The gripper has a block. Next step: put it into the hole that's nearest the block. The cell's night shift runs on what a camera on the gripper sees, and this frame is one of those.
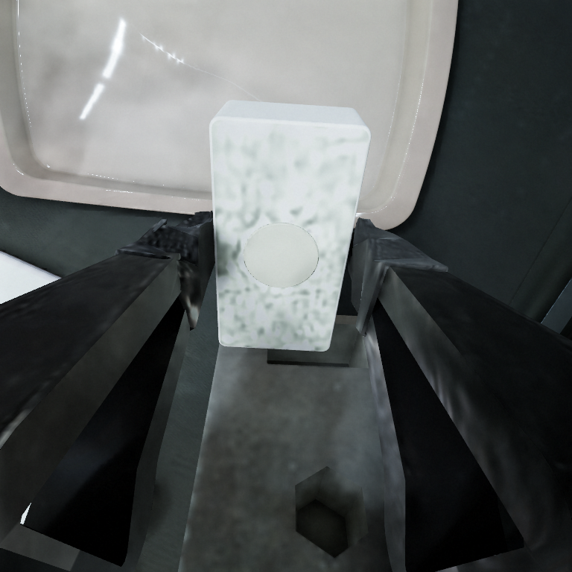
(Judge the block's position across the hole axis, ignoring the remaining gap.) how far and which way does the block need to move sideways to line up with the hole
15.9 mm right
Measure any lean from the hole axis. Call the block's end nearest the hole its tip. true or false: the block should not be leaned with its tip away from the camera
false
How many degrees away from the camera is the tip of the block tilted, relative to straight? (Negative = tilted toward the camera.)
-4°
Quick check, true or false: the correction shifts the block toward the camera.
False
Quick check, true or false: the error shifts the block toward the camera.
True
